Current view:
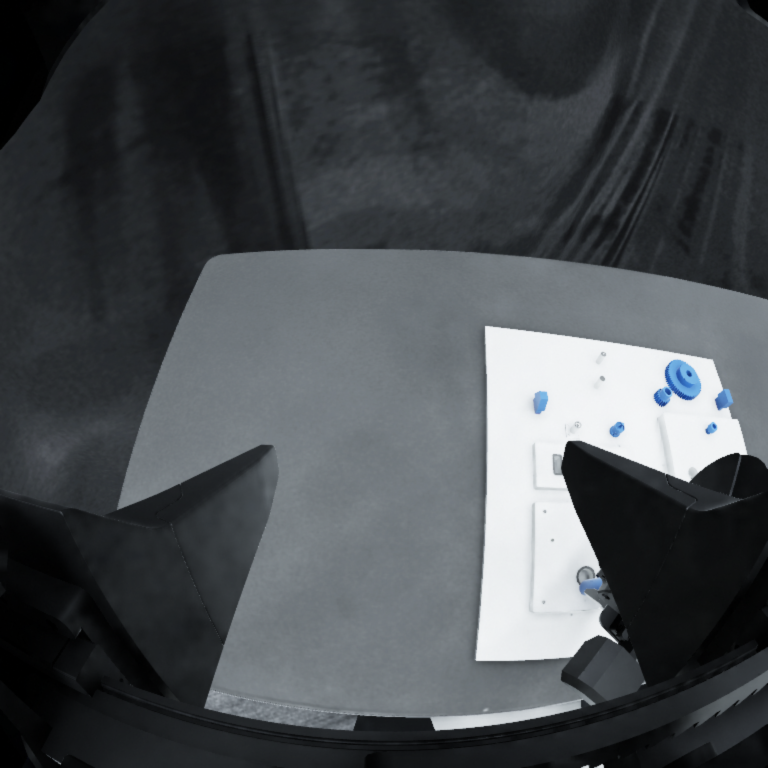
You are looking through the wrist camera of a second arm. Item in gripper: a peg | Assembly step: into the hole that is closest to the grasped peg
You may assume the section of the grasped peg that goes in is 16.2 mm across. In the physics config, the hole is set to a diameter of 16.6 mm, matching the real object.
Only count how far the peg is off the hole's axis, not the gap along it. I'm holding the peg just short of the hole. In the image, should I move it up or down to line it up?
up
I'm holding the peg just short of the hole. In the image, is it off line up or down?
down
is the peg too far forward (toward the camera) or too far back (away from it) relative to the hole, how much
too far forward, 2 mm
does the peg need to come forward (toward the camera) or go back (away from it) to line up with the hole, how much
back, 2 mm
